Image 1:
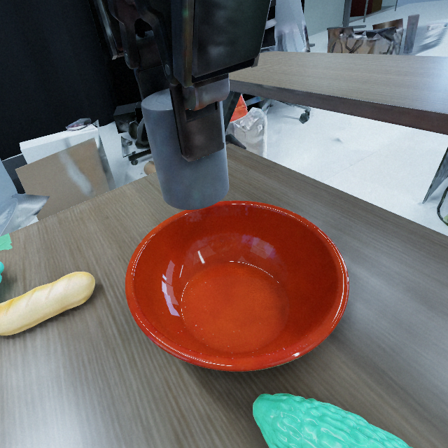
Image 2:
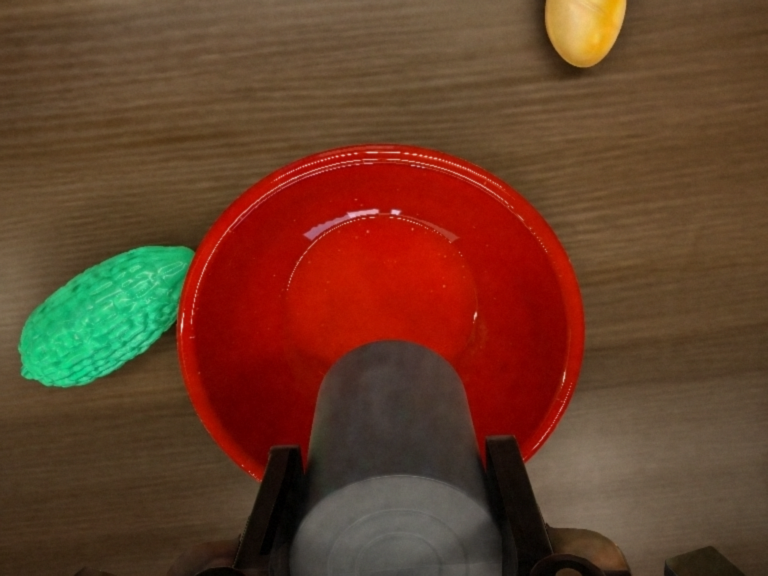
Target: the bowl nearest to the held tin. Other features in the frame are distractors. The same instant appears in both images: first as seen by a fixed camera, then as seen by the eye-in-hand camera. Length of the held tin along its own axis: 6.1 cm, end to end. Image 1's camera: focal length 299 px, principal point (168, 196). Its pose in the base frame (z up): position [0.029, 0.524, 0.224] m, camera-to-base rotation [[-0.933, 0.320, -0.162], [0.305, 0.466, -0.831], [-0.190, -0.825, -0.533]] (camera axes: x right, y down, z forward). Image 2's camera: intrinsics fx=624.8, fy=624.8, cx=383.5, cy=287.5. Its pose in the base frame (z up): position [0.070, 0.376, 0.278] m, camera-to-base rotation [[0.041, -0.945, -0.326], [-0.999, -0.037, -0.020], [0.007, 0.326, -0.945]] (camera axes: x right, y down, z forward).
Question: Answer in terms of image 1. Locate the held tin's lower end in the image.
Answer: (195, 190)
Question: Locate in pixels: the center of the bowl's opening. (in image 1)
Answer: (227, 259)
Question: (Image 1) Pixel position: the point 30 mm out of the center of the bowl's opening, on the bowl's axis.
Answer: (223, 229)
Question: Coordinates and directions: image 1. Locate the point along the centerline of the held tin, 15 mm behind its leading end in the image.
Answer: (192, 169)
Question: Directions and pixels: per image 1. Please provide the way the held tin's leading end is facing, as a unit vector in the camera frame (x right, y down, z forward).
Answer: [0.18, 0.83, 0.53]
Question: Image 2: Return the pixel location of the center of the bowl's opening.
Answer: (381, 353)
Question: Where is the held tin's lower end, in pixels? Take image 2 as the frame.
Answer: (392, 407)
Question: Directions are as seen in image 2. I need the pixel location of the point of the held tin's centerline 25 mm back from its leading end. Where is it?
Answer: (394, 460)
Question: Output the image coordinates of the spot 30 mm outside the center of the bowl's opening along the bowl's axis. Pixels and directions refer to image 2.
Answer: (381, 389)
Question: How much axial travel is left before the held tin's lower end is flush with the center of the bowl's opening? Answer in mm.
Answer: 68 mm
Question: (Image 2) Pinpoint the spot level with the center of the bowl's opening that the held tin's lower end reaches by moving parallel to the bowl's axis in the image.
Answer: (388, 318)
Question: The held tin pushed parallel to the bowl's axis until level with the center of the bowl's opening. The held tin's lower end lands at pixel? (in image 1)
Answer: (208, 264)
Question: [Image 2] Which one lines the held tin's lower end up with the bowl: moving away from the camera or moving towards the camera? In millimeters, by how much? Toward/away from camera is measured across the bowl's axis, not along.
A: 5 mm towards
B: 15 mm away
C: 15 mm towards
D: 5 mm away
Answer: B
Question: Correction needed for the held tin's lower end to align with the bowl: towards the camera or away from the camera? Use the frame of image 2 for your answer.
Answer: Away
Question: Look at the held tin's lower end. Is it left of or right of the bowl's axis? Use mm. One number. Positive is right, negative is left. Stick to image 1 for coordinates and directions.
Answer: -15
